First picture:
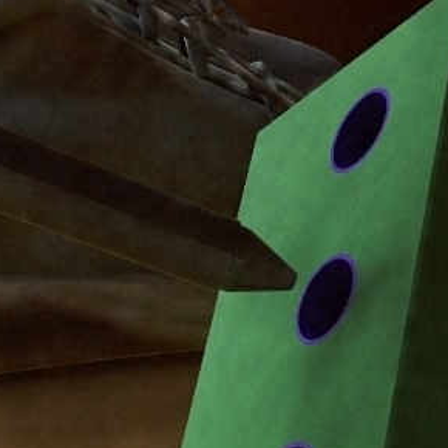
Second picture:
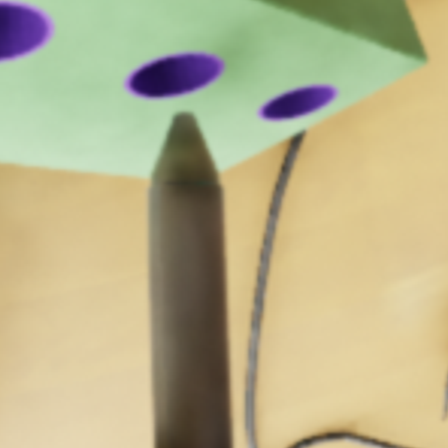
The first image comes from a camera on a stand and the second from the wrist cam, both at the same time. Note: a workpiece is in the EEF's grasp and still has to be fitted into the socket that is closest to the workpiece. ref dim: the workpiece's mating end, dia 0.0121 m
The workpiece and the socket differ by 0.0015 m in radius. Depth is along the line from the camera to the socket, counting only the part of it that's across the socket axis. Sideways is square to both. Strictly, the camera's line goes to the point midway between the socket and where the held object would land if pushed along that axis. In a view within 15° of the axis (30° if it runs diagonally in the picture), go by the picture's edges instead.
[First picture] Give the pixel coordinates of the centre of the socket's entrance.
(324, 299)
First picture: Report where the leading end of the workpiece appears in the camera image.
(296, 282)
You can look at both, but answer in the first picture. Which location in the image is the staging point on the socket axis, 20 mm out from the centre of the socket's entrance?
(227, 249)
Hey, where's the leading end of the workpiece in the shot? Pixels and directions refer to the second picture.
(184, 111)
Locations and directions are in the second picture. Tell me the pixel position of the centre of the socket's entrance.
(174, 76)
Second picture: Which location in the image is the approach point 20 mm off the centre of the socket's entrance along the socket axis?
(201, 191)
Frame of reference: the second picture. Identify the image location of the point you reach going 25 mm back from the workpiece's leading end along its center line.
(187, 268)
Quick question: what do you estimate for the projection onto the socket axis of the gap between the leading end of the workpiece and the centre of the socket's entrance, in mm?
6.5
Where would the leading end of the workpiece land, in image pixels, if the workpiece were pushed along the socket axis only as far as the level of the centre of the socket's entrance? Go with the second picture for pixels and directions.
(175, 75)
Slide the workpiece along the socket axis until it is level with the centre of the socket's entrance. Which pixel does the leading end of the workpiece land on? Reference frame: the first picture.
(326, 297)
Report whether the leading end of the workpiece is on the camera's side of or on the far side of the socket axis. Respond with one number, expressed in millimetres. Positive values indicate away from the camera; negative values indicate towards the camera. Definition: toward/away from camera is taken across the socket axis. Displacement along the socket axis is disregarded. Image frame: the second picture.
-0.3
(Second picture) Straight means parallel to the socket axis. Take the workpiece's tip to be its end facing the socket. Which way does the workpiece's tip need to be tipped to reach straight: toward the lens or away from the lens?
Away from the lens, by 9°.
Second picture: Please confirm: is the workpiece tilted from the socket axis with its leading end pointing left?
no
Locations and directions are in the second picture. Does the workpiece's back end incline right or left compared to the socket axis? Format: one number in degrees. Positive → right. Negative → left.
-12
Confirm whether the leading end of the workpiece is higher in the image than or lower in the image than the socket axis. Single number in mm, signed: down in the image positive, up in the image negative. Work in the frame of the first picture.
-0.3
